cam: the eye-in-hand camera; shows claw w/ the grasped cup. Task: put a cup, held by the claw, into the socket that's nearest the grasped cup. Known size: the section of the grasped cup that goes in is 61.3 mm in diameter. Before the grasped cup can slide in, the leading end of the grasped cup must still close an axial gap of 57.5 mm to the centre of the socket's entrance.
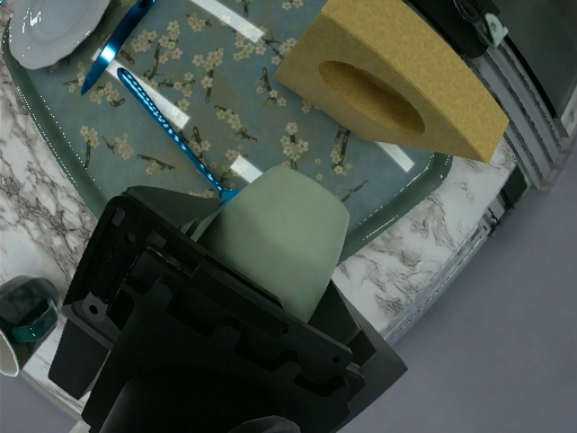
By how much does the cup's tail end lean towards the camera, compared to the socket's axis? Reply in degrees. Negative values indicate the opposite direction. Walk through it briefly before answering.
If it were straight, the cup would be seen about 94° from end-on
It's seen about 76° from end-on
Its tail end leans 94 - 76 = 18° nearer to the camera, so its leading end points further from the camera
Final answer: +18
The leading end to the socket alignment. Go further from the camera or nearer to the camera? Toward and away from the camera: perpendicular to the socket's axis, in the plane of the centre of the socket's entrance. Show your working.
Leading end at [310, 193], socket at [370, 99]
Gap along the axis ≈ 57.5 mm
Pushed straight in, it lands at [368, 104]
Its miss has a component of 5.4 px further from the camera
Scale that way ≈ 0.56 px/mm
Offset = 5.4 / 0.56 = 9.6 mm
Final answer: nearer
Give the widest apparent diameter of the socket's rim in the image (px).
125 px
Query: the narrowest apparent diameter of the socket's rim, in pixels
38 px
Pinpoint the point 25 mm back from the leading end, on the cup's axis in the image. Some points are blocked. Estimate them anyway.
[284, 232]
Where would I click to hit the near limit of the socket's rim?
[382, 80]
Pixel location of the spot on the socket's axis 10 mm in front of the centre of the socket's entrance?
[360, 115]
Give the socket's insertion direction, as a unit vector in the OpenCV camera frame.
[0.54, -0.83, -0.17]
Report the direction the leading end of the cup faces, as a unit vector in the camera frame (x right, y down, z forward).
[0.55, -0.82, 0.14]
